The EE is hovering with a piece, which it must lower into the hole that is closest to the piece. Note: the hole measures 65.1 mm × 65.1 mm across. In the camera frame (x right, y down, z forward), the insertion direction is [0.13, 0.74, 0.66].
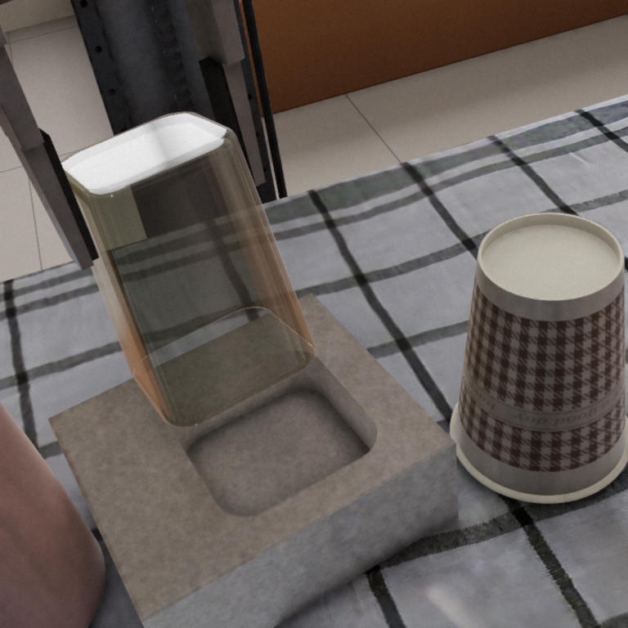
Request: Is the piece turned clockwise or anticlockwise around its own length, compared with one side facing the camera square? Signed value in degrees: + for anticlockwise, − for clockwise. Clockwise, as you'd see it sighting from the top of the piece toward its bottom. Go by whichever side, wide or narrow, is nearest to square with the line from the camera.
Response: 12

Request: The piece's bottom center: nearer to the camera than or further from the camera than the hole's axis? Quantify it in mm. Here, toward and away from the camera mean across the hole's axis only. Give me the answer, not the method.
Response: further, 31.2 mm

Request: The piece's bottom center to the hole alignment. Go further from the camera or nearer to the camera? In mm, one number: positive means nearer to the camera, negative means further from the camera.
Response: 31.2

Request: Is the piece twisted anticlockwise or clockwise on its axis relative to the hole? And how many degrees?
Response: anticlockwise, 1°

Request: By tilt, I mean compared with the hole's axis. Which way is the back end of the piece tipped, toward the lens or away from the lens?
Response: Away from the lens

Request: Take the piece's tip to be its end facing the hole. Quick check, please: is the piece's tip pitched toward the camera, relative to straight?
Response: Yes

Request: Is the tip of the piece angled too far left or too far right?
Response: Too far right

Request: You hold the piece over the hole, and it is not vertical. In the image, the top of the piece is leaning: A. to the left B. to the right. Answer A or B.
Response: A
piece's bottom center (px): [221, 361]
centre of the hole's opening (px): [271, 426]
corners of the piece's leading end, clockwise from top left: [124, 366], [257, 299], [328, 357], [176, 439]
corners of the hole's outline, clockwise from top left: [160, 412], [303, 341], [391, 440], [232, 529]
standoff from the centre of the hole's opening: 9.5 mm
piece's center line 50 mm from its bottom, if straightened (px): [193, 263]
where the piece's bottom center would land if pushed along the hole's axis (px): [226, 378]
